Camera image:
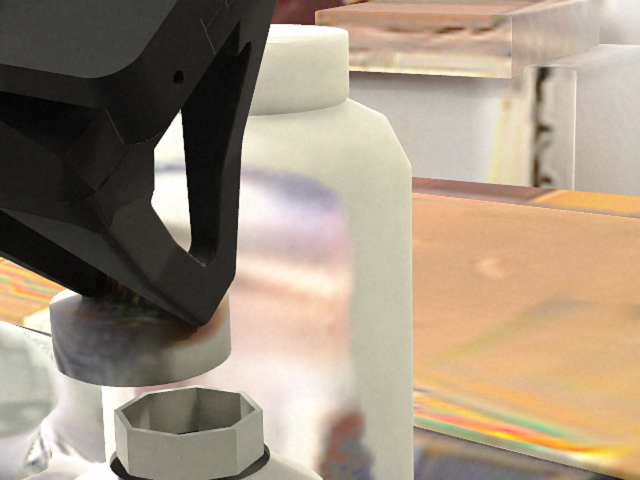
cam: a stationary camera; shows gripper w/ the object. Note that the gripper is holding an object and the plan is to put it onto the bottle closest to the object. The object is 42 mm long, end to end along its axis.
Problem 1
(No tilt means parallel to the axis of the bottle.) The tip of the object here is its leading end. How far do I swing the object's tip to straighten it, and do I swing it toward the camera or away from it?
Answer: 2°, toward the camera
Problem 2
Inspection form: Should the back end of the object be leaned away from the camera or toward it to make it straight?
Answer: The back end should be leaned 2° away from the camera.
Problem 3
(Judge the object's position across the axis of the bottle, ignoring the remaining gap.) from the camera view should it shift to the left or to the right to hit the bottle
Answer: to the right
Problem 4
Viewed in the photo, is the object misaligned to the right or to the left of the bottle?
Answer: Left
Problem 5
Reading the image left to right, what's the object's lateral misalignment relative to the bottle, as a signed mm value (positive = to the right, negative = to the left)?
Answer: -9 mm
